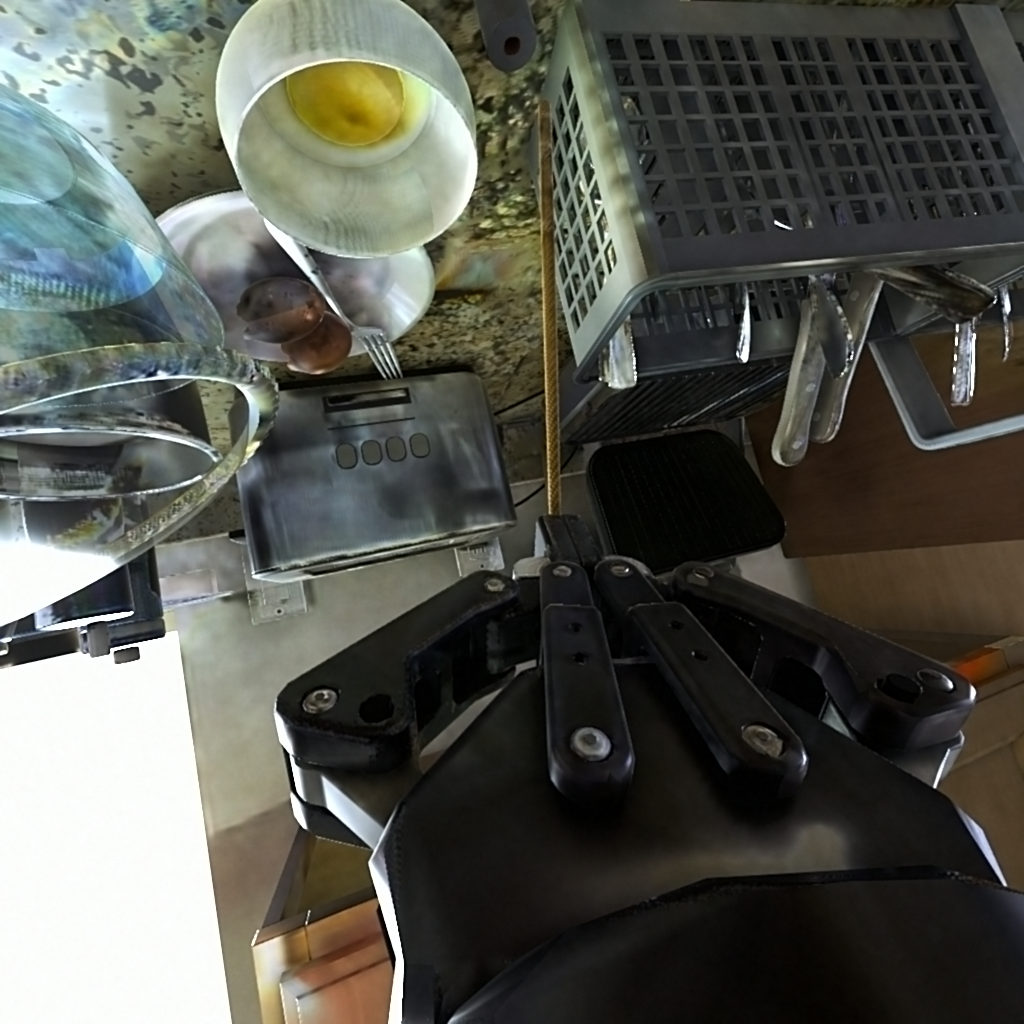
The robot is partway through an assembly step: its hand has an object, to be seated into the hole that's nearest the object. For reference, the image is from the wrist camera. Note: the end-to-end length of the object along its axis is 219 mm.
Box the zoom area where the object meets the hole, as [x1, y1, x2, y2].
[460, 20, 640, 200]
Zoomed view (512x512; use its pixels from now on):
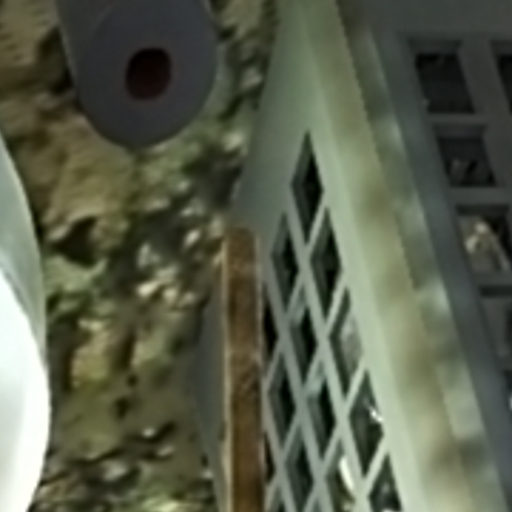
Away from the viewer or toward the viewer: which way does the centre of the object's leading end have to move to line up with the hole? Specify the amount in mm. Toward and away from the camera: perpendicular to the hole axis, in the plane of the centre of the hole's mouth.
Toward, 10.3 mm
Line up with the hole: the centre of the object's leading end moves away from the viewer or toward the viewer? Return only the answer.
Toward
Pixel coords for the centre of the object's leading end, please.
[240, 240]
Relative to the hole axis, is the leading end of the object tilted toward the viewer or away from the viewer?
Away
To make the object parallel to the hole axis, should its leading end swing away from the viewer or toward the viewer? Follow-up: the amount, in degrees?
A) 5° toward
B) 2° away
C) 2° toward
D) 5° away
A
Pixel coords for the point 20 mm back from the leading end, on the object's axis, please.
[243, 358]
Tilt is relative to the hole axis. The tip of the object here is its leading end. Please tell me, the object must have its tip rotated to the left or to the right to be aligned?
To the left.
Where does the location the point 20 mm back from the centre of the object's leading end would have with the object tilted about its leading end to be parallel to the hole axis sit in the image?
[271, 359]
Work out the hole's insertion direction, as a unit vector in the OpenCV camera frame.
[-0.22, -0.97, 0.12]
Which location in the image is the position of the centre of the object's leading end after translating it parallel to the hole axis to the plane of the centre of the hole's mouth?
[208, 119]
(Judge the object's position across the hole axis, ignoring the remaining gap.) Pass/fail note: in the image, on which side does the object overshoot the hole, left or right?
Right
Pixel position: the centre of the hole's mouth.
[148, 73]
